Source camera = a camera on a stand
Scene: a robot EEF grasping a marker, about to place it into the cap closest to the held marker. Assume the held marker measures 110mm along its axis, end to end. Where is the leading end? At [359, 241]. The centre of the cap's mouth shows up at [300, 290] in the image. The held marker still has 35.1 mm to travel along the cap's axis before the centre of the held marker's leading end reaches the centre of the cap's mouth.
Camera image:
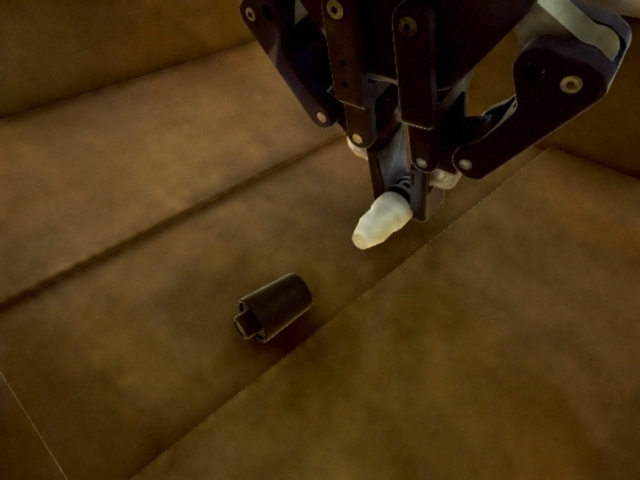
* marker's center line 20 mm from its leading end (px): [384, 217]
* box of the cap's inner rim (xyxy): [288, 273, 312, 306]
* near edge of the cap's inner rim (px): [306, 286]
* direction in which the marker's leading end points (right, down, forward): [-0.62, 0.55, -0.56]
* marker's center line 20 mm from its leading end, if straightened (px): [391, 221]
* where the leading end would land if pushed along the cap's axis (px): [295, 282]

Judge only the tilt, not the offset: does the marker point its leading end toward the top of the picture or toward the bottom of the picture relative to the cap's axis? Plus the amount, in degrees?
9 degrees down

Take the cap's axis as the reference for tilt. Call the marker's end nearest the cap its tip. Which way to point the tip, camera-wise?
Away from the camera.
